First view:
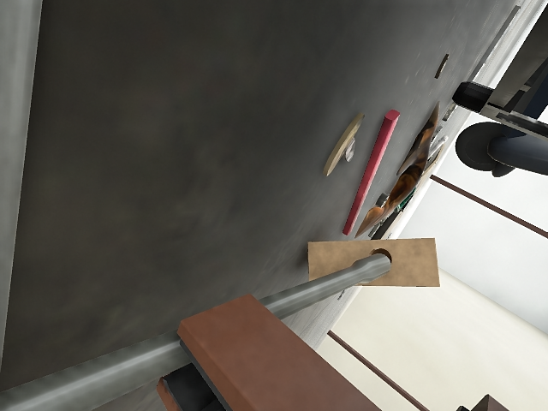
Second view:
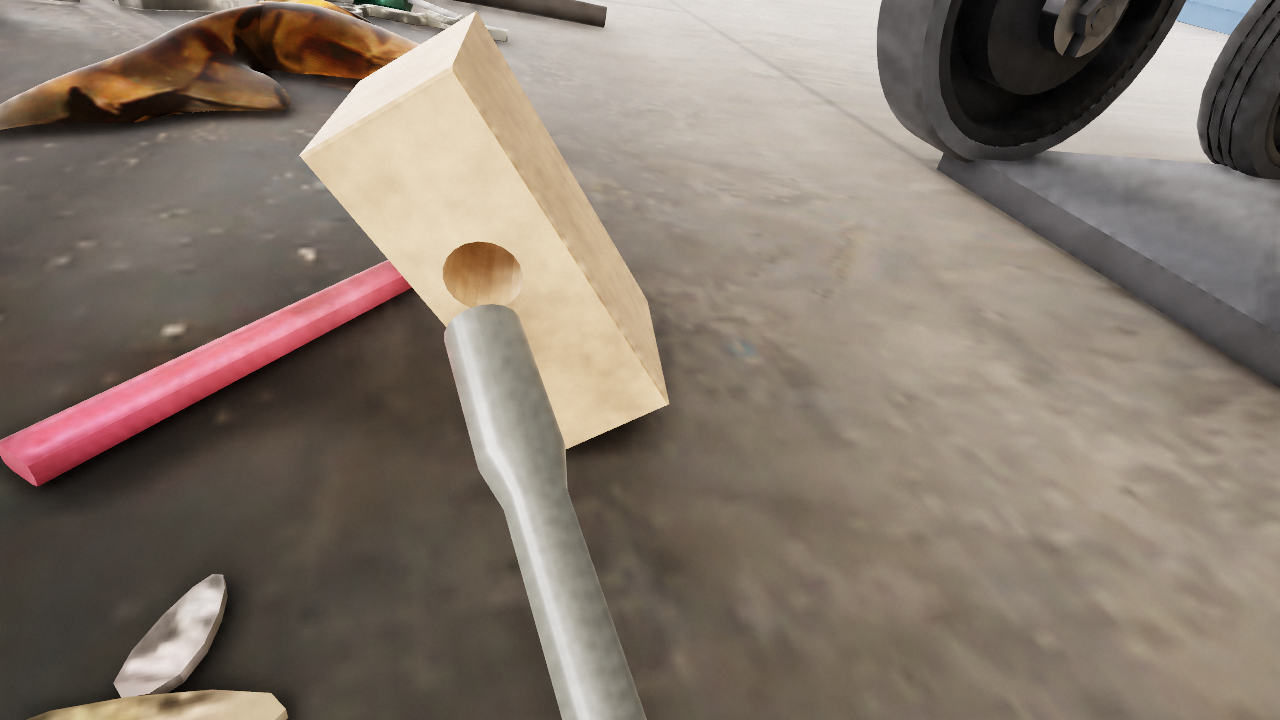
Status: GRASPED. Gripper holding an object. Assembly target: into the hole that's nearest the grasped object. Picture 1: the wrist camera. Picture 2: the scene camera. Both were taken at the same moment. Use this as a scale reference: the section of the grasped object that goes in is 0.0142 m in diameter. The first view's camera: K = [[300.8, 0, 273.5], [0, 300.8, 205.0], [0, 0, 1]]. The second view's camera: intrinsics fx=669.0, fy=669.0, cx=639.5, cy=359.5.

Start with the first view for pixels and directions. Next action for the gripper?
Tilt the object's back end 20 degrees to the right and 7 degrees toward the top of the picture, pivoting on its leading end. Shift the object 3 mm toward the top of the picture. Then push it straight in.
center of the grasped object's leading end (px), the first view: (380,264)
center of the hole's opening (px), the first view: (379,259)
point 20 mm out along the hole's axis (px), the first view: (379,260)
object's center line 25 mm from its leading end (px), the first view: (364,270)
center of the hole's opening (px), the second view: (483,276)
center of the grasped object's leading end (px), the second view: (483,331)
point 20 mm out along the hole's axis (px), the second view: (474,330)
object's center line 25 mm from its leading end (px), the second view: (518,442)
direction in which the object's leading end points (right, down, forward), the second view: [-0.36, -0.75, 0.56]
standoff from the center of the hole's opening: 23 mm
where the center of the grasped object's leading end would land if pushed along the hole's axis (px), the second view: (491,269)
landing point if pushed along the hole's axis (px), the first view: (381,263)
